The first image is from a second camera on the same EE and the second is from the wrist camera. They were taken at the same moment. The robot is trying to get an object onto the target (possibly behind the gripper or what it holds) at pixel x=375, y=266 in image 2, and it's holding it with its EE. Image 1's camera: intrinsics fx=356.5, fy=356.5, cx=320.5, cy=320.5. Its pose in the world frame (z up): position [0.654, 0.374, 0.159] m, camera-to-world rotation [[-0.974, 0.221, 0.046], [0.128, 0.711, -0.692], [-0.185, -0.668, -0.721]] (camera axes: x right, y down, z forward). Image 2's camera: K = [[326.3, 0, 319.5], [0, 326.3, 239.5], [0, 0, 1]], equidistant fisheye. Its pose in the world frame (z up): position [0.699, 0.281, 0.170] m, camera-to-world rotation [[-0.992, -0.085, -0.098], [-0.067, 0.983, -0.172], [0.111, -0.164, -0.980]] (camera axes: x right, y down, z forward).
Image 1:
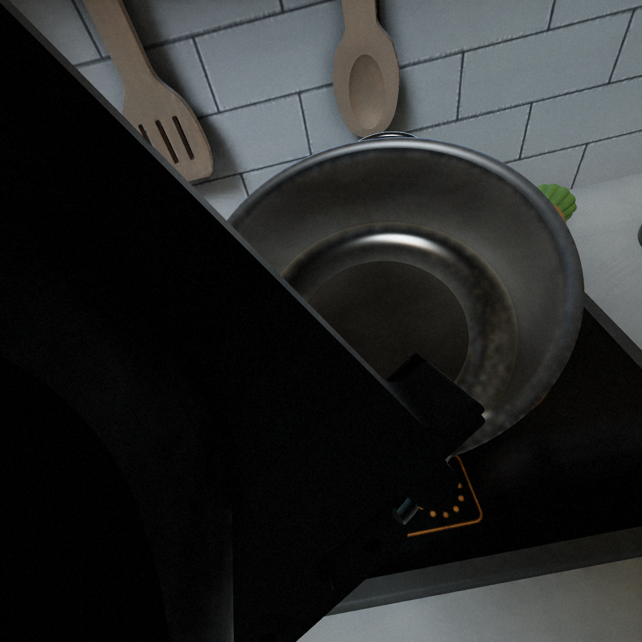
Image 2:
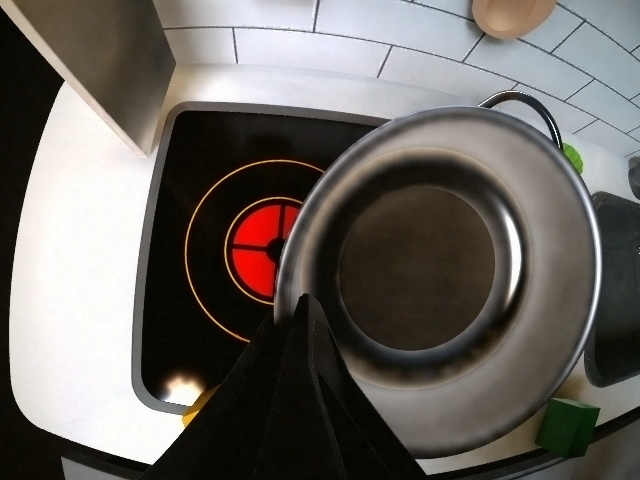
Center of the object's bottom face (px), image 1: (378, 331)
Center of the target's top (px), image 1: (362, 377)
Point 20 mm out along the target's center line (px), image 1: (358, 355)
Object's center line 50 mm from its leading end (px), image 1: (368, 271)
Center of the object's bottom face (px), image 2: (423, 273)
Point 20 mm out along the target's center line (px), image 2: (386, 262)
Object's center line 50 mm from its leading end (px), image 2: (473, 305)
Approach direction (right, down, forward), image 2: [-0.11, 0.16, 0.98]
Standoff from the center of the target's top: 42.8 mm
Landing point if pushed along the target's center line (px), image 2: (392, 278)
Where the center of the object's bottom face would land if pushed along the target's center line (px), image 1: (383, 382)

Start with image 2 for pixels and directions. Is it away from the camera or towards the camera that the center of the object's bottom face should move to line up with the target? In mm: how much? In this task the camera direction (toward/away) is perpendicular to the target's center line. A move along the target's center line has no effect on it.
Towards, 8.4 mm

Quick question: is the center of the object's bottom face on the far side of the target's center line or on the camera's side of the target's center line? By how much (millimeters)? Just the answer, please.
Far side, 8.4 mm

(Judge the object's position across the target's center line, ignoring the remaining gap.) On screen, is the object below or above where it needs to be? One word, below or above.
below

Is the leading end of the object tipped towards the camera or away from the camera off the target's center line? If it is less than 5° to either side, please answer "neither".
Away

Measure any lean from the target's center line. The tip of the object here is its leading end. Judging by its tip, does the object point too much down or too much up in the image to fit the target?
up

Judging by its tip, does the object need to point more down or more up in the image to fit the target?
down

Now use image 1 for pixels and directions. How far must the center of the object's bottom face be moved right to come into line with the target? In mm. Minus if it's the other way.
-11.2
